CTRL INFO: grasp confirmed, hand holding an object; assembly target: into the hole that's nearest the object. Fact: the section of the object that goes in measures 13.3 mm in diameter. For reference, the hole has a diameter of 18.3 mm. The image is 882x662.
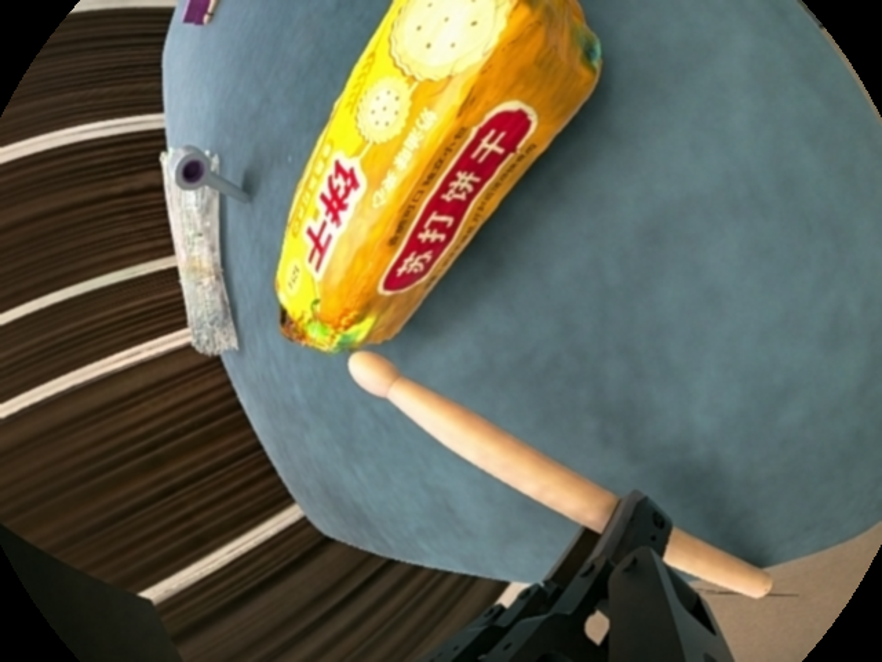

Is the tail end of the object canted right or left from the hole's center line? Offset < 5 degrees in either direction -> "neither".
right
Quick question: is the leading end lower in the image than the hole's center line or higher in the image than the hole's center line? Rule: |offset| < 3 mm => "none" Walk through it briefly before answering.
Leading end at (351, 357), hole at (193, 171)
Gap along the axis ≈ 236.4 mm
Pushed straight in, it lands at (192, 178)
Its miss has a component of 5.3 px down in the image
Scale that way ≈ 1.04 px/mm
Offset = 5.3 / 1.04 = 5.1 mm
Answer: lower
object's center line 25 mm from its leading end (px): (406, 395)
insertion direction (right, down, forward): [-0.73, -0.58, 0.36]
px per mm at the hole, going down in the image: 1.0
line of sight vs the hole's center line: 19 degrees
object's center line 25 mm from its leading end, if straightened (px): (397, 402)
